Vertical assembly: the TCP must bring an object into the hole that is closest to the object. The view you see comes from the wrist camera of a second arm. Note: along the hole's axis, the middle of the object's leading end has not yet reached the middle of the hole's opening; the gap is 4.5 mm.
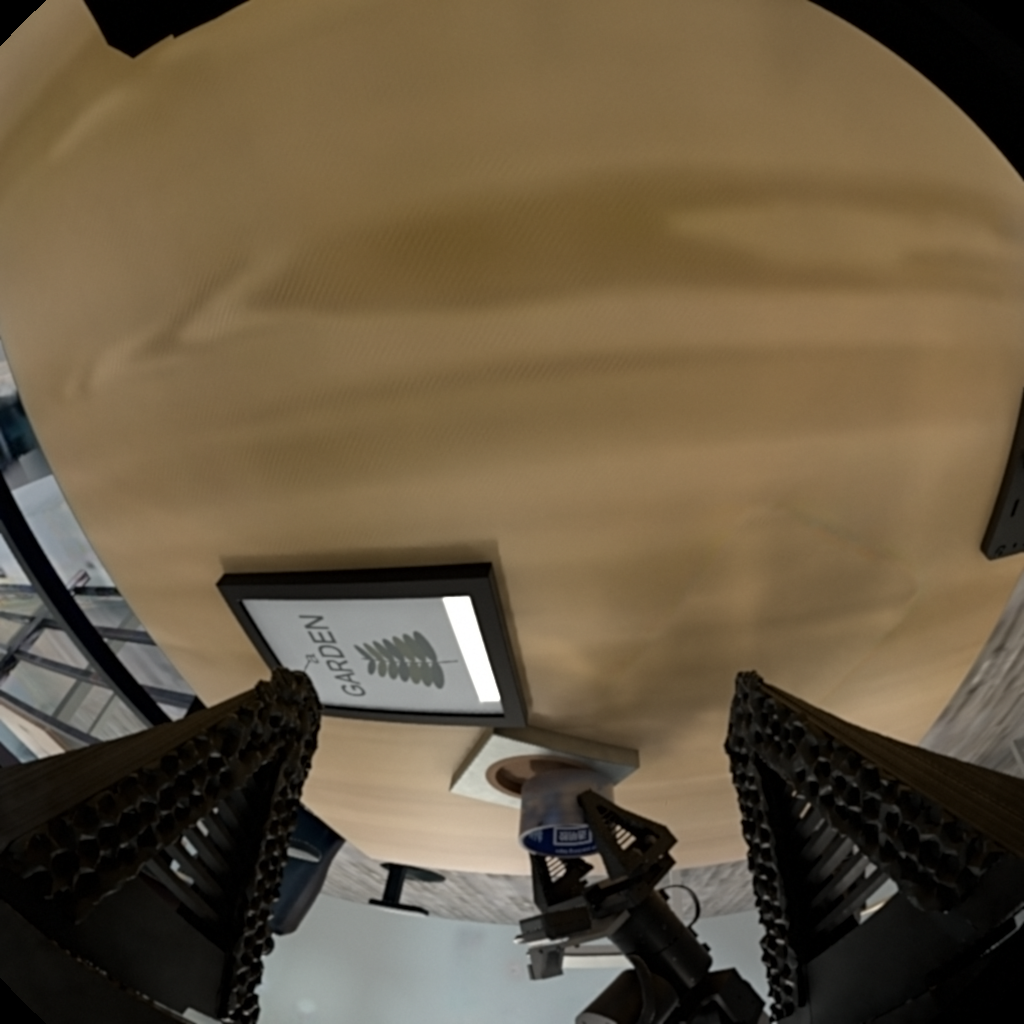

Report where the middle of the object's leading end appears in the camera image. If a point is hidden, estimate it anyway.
(567,791)

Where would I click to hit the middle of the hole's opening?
(542,780)

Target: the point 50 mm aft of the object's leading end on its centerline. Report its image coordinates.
(567,839)

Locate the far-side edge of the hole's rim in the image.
(542,798)

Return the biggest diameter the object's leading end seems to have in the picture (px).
92 px

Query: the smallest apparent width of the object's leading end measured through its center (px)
41 px

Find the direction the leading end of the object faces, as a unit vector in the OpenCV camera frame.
[0.07, -0.47, 0.88]

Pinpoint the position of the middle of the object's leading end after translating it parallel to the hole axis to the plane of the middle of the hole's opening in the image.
(567,786)

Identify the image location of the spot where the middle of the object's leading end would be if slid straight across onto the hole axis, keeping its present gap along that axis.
(542,784)

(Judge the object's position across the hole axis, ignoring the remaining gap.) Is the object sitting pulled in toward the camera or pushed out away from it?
Pushed out away from the camera, 12.0 mm.

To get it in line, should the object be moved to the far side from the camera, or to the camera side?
To the camera side, 12.0 mm.

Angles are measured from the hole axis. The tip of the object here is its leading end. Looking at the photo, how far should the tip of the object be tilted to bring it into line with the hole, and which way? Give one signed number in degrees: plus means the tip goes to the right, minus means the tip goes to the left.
1.8°

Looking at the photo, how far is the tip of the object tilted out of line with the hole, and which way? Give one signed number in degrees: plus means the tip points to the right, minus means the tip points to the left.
-1.8°

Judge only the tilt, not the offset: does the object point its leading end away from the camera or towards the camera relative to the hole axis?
away

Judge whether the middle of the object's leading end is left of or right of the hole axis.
right

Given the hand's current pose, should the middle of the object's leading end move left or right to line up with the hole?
left
